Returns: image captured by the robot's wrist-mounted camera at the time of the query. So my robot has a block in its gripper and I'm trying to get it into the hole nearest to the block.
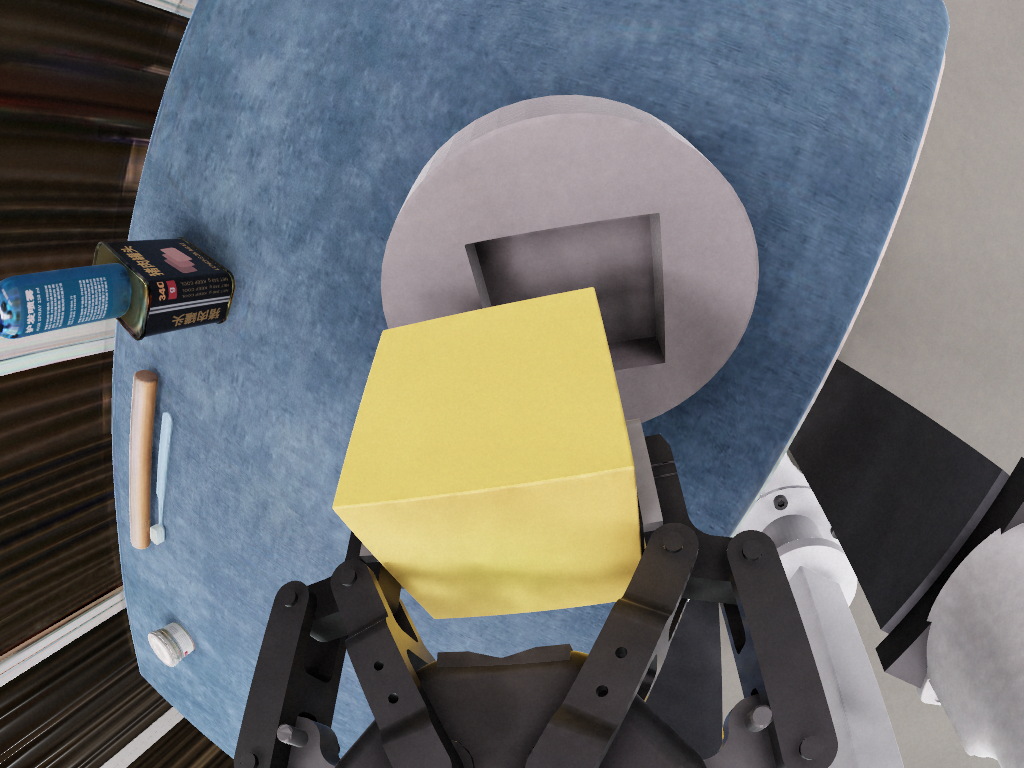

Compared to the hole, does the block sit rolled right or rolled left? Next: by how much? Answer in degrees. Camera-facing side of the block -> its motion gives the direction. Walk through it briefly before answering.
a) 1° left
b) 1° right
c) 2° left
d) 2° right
Across its leading end, its midline runs from (418, 403) to (607, 369)
Matched to the hole, that would run from (417, 401) to (607, 372)
So it's rolled about 2° left
Answer: c

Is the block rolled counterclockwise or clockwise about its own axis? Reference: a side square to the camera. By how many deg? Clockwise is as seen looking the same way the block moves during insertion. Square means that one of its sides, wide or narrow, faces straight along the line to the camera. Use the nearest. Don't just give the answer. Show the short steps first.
Across its leading end, its midline runs from (418, 403) to (607, 369)
Square to the camera, that would run from (413, 387) to (607, 387)
So it's rolled about 14° counterclockwise
Answer: Counterclockwise, 14°

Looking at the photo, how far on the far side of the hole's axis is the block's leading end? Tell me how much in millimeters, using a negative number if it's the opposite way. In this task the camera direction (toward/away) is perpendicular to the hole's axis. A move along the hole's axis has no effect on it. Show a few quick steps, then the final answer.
Leading end at (510, 387), hole at (575, 308)
Gap along the axis ≈ 31.4 mm
Pushed straight in, it lands at (510, 333)
Its miss has a component of 21.3 px away from the camera
Scale that way ≈ 2.08 px/mm
Offset = 21.3 / 2.08 = 10.2 mm
Answer: 10.2

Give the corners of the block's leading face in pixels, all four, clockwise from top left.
(382, 329), (593, 286), (616, 434), (448, 461)

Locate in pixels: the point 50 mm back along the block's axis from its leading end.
(510, 505)

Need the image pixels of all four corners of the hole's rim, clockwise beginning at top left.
(464, 244), (659, 212), (665, 362), (505, 386)

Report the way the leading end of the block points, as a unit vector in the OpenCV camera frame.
[0.00, -0.68, 0.74]

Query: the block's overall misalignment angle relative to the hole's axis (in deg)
0°
